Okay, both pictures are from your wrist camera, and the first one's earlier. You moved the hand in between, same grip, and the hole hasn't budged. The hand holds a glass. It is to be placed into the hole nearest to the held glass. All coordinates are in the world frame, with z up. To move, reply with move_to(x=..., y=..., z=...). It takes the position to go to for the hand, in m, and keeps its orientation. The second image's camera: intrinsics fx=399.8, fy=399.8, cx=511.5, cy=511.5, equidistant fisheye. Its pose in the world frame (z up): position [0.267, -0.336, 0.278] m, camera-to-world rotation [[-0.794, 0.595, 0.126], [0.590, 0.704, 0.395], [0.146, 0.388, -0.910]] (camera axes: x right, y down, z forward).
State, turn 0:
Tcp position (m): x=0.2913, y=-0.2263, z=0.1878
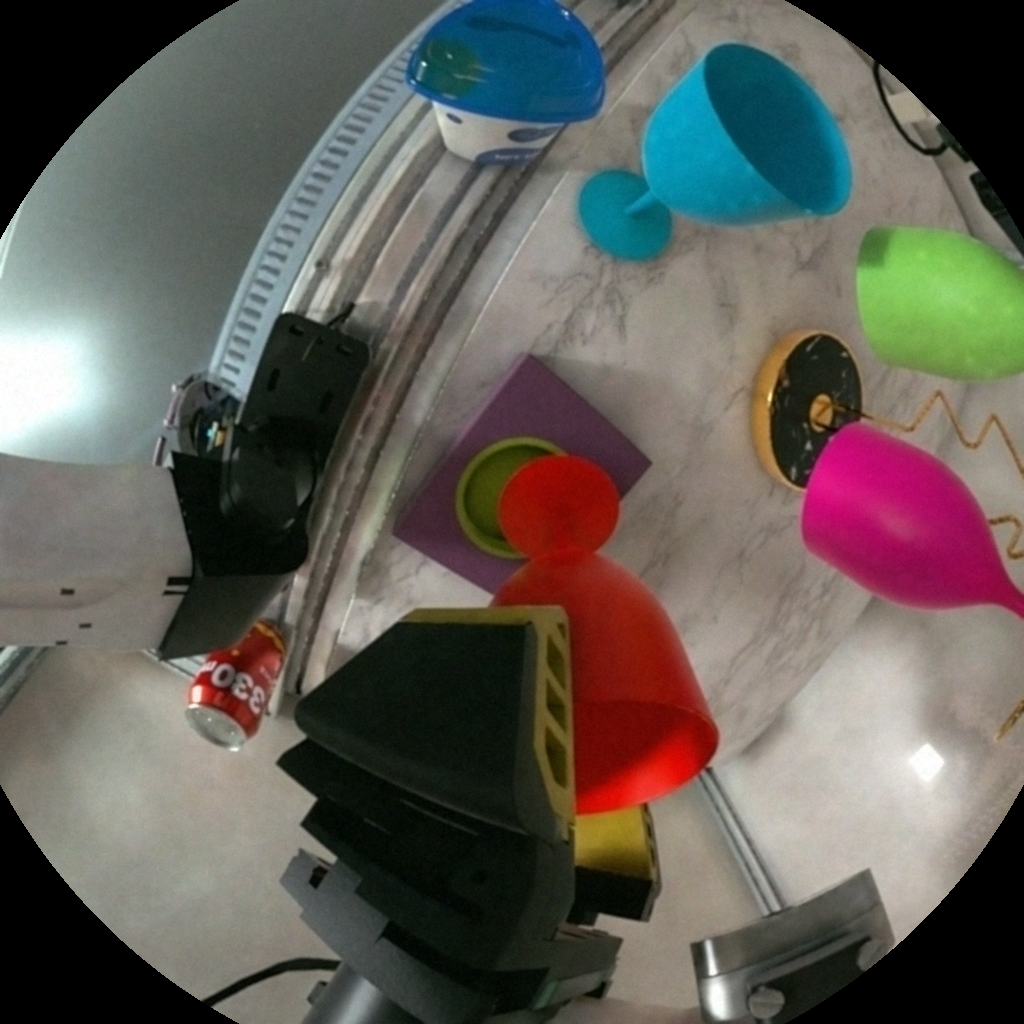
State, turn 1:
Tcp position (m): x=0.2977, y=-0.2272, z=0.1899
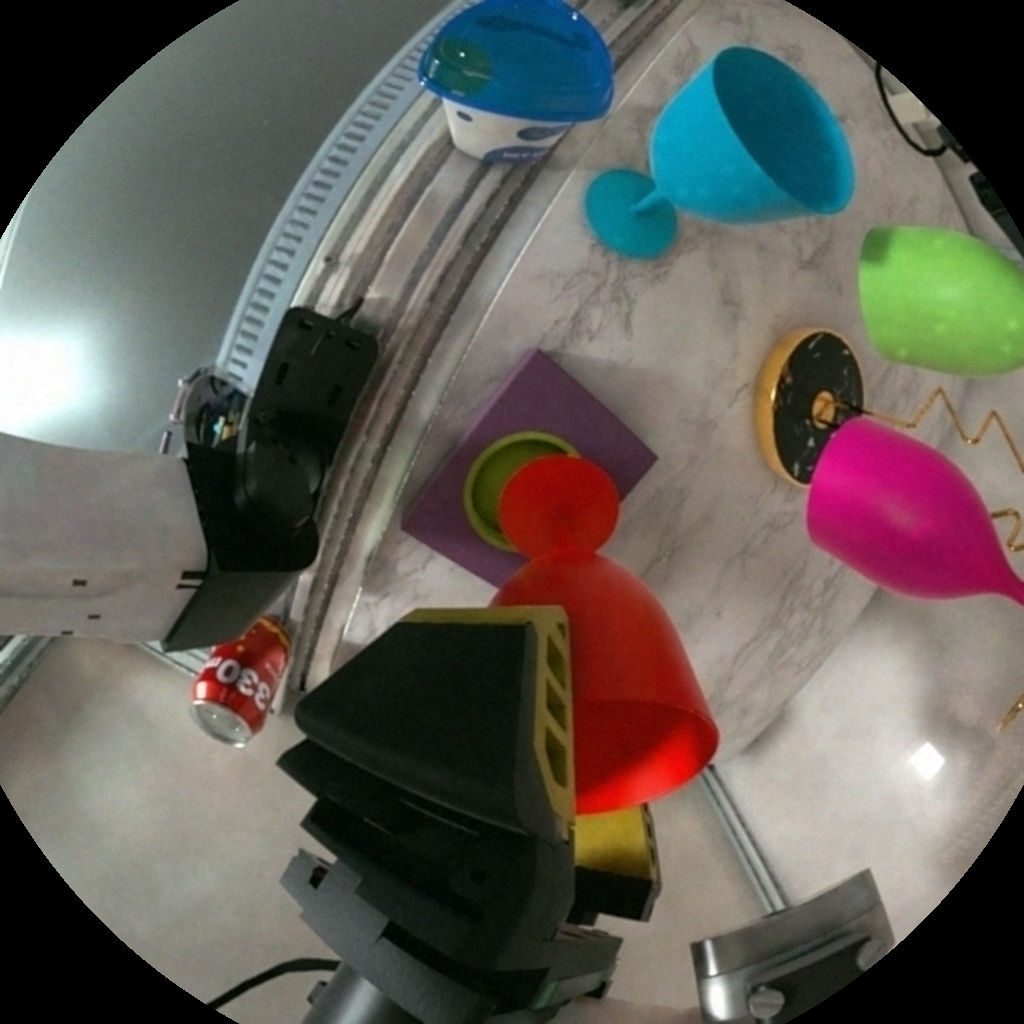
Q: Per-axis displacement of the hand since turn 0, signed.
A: x=0.0064, y=-0.0009, z=0.0021

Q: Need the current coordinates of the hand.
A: x=0.2977, y=-0.2272, z=0.1899
